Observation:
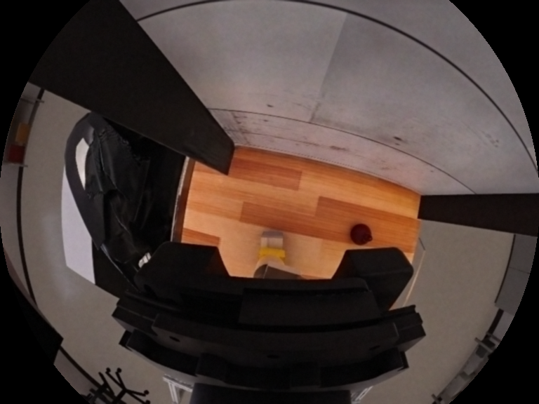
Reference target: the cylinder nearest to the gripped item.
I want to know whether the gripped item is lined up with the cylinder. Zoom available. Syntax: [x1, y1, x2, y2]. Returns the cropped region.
[230, 220, 330, 320]
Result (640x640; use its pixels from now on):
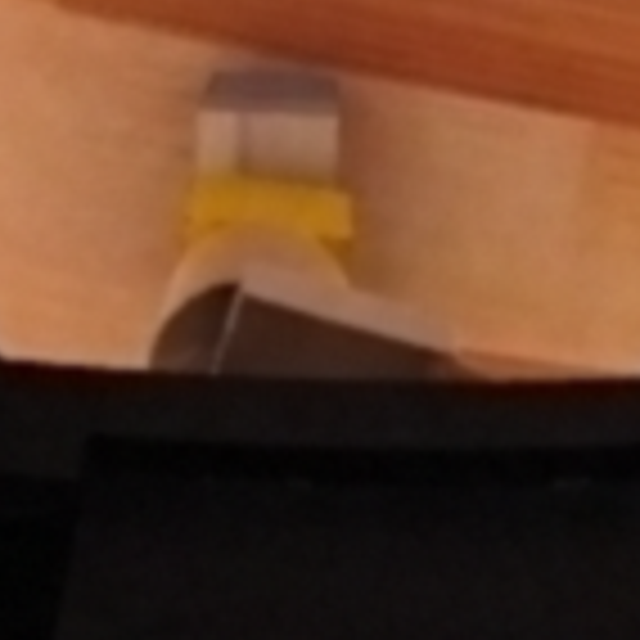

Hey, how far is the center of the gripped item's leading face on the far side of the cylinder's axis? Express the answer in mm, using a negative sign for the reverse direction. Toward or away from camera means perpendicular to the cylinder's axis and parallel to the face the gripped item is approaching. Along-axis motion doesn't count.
-2

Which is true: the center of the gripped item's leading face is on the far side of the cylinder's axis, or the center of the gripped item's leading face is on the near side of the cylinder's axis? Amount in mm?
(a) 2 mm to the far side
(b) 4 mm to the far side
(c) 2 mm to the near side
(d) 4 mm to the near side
c

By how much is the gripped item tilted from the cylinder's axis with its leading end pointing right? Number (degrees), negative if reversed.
1

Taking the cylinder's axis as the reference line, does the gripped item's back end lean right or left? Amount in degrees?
Left, 1°

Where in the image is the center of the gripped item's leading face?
(317, 376)

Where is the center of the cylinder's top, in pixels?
(251, 374)

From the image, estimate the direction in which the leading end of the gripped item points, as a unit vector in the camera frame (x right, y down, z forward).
[0.06, -0.01, 1.00]

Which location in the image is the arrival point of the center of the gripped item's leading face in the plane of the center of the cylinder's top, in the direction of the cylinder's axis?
(317, 367)

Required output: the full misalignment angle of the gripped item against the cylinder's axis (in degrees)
1°
